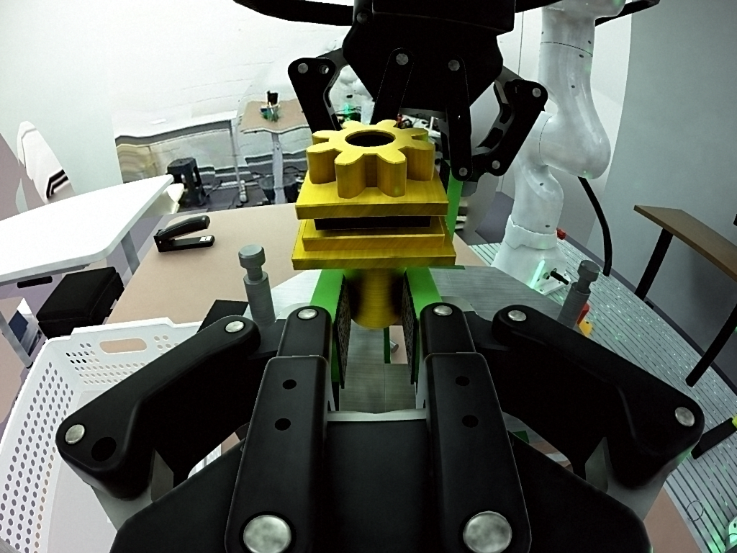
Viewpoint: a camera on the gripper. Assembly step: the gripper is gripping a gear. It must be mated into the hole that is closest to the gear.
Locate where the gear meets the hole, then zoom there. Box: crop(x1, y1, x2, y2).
crop(200, 100, 520, 420)
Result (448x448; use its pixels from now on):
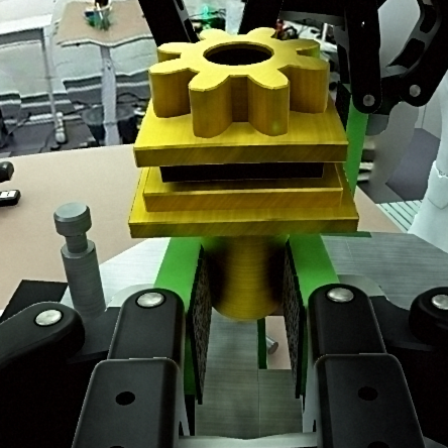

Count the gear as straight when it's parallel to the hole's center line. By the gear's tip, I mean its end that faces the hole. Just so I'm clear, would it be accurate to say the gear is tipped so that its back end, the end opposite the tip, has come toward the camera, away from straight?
Yes

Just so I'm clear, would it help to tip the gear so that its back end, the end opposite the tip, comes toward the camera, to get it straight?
No

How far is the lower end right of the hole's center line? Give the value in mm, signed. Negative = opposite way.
-22

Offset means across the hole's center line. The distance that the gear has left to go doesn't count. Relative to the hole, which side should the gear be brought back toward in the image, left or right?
Right

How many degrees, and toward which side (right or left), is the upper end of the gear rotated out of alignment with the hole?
1.9° to the left

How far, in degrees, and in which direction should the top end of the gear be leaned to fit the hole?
1.9° to the right

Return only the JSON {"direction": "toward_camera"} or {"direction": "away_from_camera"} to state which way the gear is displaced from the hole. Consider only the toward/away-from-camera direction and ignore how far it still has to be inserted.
{"direction": "toward_camera"}

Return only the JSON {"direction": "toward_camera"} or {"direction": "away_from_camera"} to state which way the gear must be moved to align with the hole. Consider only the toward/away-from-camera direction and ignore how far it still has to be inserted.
{"direction": "away_from_camera"}
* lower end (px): [246, 289]
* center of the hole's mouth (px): [316, 323]
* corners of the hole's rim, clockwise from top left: [255, 284], [361, 287], [386, 368], [258, 368]
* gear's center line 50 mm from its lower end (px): [241, 134]
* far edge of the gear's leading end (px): [251, 261]
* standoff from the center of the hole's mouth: 13 mm
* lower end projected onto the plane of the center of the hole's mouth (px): [244, 324]
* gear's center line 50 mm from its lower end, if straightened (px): [256, 115]
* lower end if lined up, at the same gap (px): [323, 290]
